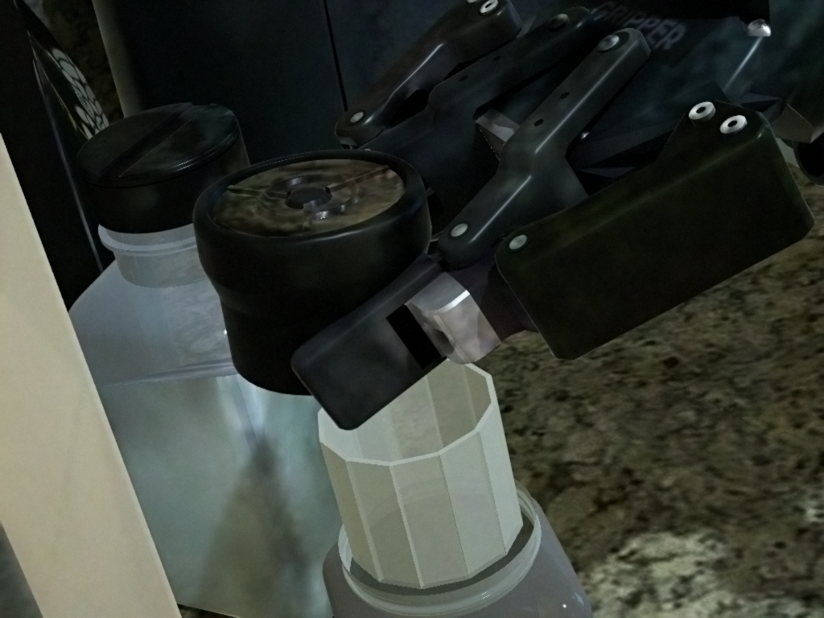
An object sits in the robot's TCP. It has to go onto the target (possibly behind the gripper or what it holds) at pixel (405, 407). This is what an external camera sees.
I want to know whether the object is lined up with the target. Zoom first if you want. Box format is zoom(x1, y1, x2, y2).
zoom(60, 90, 550, 580)
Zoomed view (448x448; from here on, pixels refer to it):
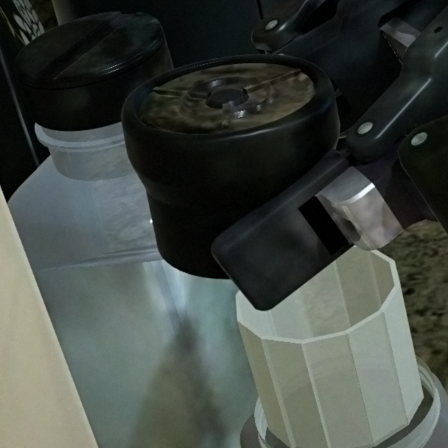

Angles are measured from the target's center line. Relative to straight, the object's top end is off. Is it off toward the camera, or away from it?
away

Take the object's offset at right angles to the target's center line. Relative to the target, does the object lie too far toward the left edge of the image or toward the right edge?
It lies too far toward the left edge.

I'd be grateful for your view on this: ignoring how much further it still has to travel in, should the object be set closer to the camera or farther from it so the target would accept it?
closer

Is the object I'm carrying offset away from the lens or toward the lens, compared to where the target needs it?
It's offset away from the lens.
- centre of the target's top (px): [316, 290]
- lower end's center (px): [249, 232]
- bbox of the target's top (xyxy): [235, 242, 398, 341]
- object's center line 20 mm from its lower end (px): [238, 161]
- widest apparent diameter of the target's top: 166 px
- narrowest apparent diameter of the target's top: 94 px
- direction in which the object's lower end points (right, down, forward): [0.11, 0.88, 0.47]
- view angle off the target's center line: 56°
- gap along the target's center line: 9 mm
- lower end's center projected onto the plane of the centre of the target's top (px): [257, 261]
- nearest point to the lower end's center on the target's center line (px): [308, 259]
